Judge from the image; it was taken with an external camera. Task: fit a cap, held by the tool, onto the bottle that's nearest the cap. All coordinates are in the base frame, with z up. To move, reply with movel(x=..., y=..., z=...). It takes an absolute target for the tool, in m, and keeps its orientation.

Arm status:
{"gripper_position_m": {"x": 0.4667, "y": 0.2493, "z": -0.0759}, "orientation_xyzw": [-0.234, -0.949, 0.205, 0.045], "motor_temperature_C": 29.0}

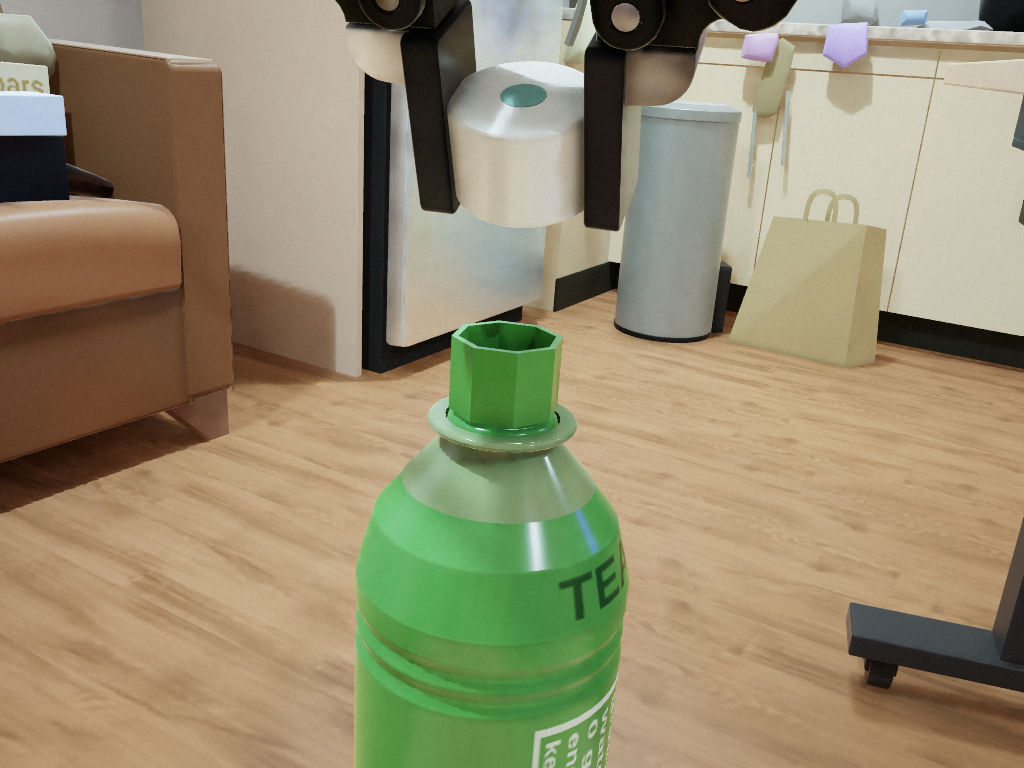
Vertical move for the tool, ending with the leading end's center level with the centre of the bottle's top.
movel(x=0.4667, y=0.2493, z=-0.1083)
